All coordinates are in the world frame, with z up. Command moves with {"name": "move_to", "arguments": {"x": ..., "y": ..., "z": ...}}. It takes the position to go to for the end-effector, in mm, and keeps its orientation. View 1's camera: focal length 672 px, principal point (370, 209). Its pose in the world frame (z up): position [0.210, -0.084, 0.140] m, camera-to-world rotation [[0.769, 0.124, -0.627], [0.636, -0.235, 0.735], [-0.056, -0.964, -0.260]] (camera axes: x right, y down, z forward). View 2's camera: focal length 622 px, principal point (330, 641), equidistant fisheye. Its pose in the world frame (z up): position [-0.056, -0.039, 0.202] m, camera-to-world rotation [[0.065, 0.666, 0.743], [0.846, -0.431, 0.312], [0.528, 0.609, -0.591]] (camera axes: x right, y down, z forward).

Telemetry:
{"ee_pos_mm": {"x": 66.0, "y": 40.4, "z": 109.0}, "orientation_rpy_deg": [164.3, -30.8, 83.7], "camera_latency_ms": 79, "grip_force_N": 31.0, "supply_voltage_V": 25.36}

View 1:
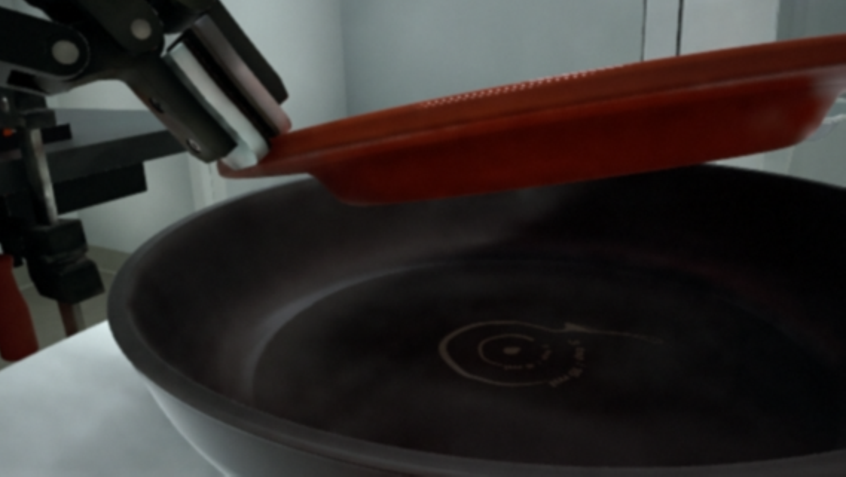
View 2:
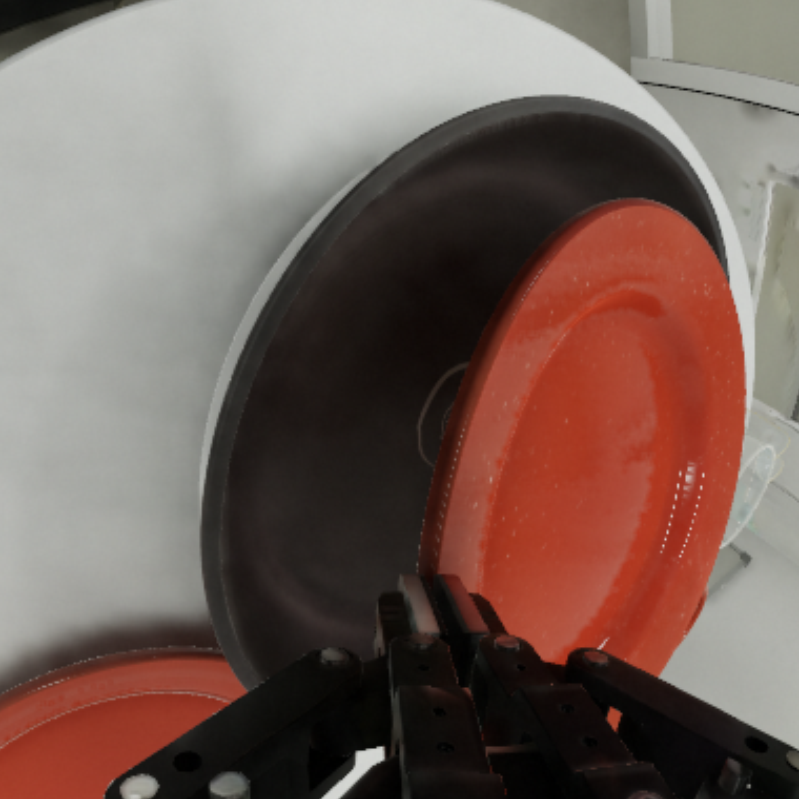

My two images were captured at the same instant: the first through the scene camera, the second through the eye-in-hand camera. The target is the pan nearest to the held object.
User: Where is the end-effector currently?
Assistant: {"x": 66.0, "y": 40.4, "z": 109.0}

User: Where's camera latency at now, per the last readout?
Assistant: 79 ms
